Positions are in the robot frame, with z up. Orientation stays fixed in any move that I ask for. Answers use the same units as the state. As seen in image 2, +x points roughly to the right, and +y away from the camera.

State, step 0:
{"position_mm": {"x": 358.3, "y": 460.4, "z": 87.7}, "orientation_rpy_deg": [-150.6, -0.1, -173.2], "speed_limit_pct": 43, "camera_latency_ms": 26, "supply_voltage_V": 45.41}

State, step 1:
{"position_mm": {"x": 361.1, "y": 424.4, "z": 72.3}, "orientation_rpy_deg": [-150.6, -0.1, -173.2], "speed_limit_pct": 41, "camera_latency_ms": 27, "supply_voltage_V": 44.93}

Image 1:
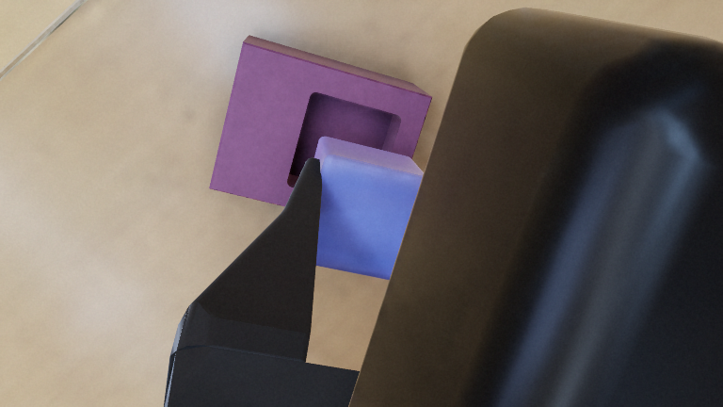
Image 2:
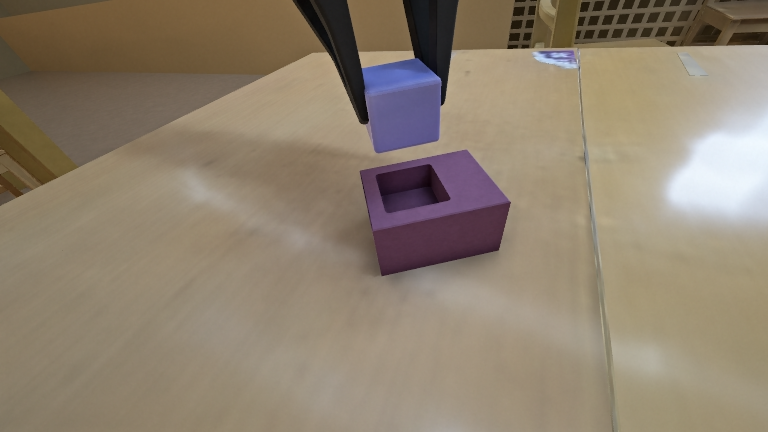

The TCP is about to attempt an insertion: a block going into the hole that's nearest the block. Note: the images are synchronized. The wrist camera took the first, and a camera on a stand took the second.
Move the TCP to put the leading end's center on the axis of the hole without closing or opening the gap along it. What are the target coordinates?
{"x": 363.7, "y": 418.9, "z": 72.3}
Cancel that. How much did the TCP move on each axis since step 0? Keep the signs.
{"x": 2.8, "y": -36.0, "z": -15.4}
